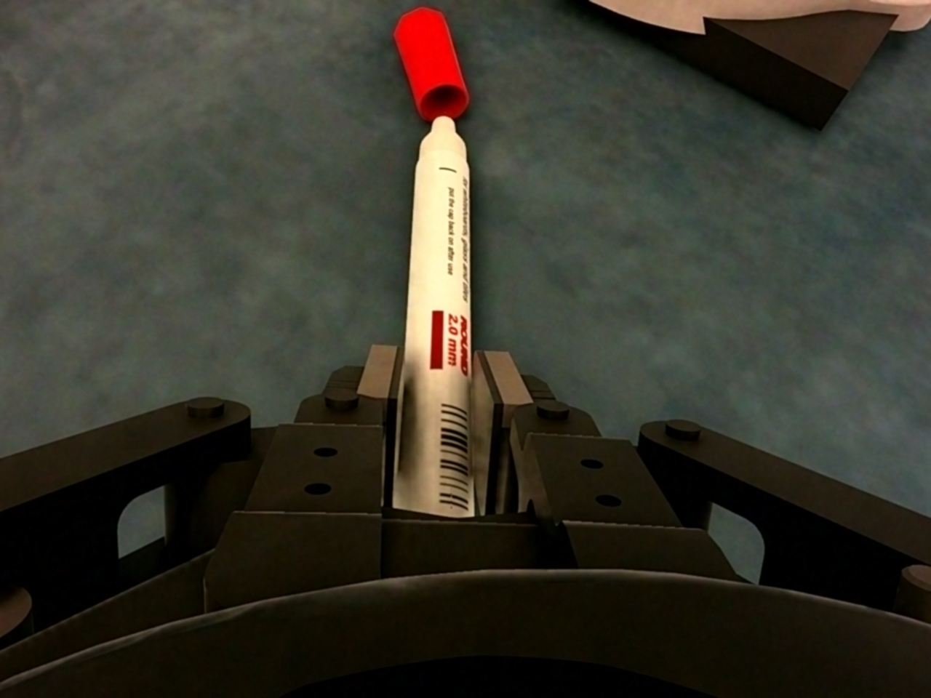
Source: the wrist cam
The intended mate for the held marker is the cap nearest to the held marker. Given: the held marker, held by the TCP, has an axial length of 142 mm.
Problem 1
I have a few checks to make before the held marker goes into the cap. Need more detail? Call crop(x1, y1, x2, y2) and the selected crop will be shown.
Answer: crop(330, 60, 500, 230)
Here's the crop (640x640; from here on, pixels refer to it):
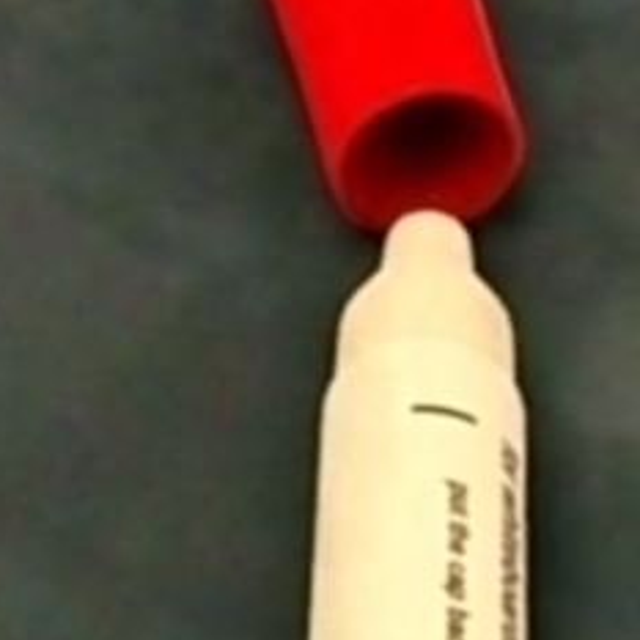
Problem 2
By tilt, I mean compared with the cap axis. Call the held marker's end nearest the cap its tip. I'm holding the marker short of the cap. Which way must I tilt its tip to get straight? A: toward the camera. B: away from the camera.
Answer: A
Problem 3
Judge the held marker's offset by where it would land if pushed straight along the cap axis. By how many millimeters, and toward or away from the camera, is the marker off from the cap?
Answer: 2.2 mm away from the camera.
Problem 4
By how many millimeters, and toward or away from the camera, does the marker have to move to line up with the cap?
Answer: 2.2 mm toward the camera.
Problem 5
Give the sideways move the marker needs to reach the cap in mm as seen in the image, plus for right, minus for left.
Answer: +0.7 mm
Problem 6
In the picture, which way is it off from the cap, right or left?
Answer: left
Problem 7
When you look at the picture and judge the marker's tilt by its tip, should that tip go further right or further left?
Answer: The tip should go further left.
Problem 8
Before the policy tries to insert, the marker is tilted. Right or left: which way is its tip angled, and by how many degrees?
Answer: Right, 11 degrees
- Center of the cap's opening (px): [427, 163]
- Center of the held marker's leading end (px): [429, 200]
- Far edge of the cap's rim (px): [445, 222]
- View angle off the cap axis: 45°
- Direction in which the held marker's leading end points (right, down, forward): [0.00, -0.80, 0.61]
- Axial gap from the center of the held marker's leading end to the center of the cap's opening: 1.5 mm
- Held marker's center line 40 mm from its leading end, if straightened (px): [552, 602]
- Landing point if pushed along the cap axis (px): [424, 186]
